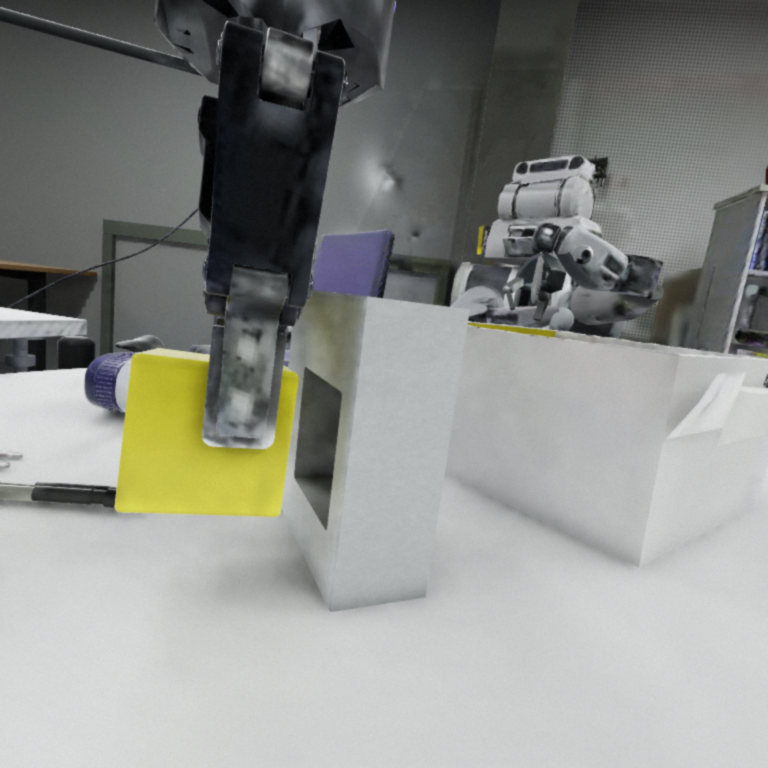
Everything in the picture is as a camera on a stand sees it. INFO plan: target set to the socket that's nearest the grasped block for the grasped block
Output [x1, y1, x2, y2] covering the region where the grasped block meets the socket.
[70, 230, 450, 610]
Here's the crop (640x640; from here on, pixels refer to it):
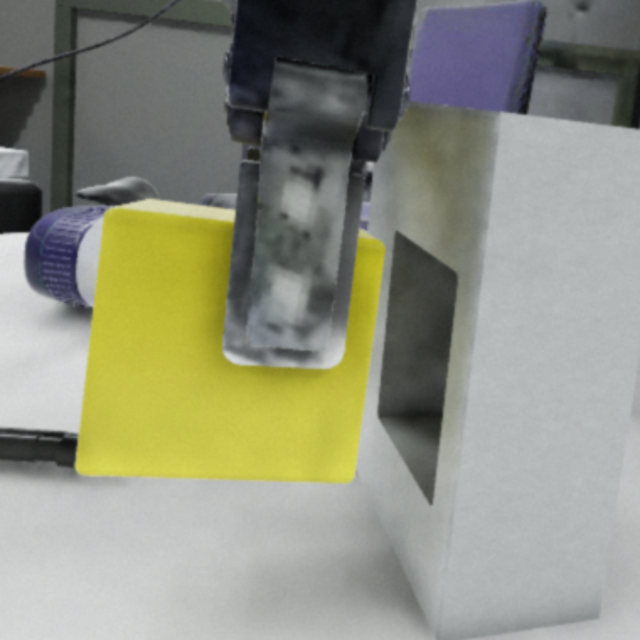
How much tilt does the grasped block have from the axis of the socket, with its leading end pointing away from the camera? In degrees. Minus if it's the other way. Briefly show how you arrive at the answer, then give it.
If it were straight, the grasped block would be seen about 77° from end-on
It's seen about 83° from end-on
Its back end leans 83 - 77 = 6° farther from the camera, so its leading end points closer to the camera
Final answer: -6
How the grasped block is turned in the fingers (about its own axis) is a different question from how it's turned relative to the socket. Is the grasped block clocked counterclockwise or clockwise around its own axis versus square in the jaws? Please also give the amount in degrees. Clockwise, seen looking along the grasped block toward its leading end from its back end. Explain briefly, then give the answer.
Across its leading end, its midline runs from (343, 446) to (372, 233)
Square in the fingers, that would run from (342, 444) to (372, 233)
So it's rolled about 3° counterclockwise
Final answer: Counterclockwise, 3 degrees
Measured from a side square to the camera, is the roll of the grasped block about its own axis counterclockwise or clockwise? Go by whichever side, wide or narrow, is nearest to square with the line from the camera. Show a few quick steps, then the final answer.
Across its leading end, its midline runs from (343, 446) to (372, 233)
Square to the camera, that would run from (345, 451) to (369, 233)
So it's rolled about 11° clockwise
Final answer: Clockwise
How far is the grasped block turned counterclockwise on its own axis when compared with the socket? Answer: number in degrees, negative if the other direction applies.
6
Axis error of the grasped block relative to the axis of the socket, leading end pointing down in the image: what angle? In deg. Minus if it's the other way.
5
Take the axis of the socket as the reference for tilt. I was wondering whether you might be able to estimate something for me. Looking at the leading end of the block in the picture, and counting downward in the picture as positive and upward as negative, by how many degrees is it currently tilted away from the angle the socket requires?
+5°
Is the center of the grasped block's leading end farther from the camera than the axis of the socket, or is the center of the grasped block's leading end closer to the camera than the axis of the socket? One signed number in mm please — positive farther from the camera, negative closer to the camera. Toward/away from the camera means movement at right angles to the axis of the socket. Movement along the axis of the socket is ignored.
-1.2
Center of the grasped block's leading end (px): (357, 340)
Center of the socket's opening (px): (411, 355)
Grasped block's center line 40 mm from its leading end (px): (164, 323)
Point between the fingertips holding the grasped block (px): (279, 338)
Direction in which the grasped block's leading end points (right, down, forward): [0.94, 0.12, 0.32]
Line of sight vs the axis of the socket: 74 degrees
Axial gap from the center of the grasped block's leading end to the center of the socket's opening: 12.9 mm
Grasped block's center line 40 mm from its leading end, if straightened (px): (162, 340)
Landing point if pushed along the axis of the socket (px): (413, 340)
